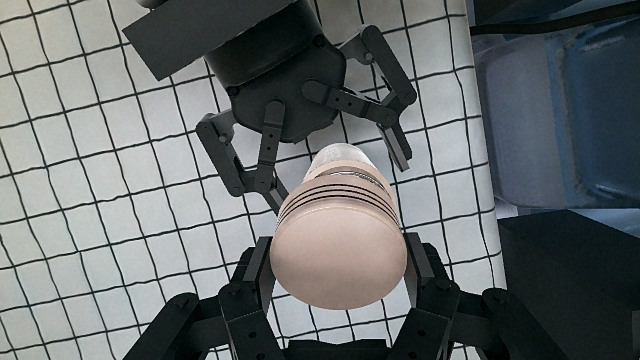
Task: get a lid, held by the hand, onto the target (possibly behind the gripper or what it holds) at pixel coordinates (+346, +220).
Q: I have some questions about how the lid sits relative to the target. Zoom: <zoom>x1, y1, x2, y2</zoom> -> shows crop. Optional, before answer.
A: <zoom>220, 100, 460, 340</zoom>
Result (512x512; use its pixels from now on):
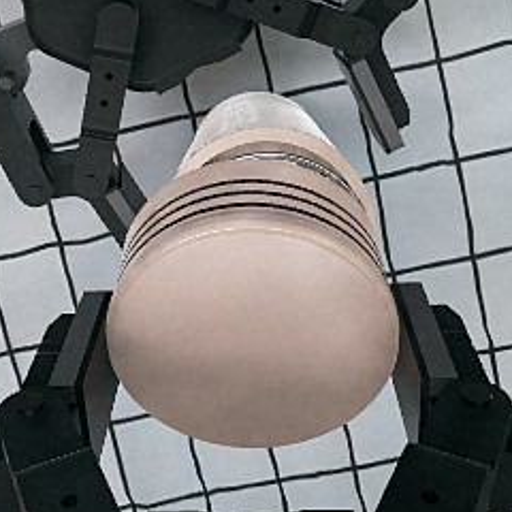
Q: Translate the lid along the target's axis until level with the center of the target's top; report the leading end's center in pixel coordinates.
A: (251,257)
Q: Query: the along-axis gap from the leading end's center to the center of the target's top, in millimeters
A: 13 mm
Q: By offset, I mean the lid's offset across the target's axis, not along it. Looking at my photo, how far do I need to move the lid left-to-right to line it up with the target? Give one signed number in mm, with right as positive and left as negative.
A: +5 mm
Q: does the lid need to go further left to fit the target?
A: no
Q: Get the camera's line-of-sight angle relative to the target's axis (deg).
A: 16 deg
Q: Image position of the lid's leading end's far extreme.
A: (260,369)
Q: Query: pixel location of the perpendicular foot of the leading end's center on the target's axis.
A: (270,271)
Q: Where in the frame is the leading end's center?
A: (251,272)
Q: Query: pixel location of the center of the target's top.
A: (268,256)
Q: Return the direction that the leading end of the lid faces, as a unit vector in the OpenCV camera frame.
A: [0.04, -0.49, 0.87]
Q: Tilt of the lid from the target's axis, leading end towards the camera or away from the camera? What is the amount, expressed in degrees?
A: Towards, 19 deg
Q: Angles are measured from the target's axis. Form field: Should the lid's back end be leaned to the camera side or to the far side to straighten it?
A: The back end should be leaned 19° to the camera side.
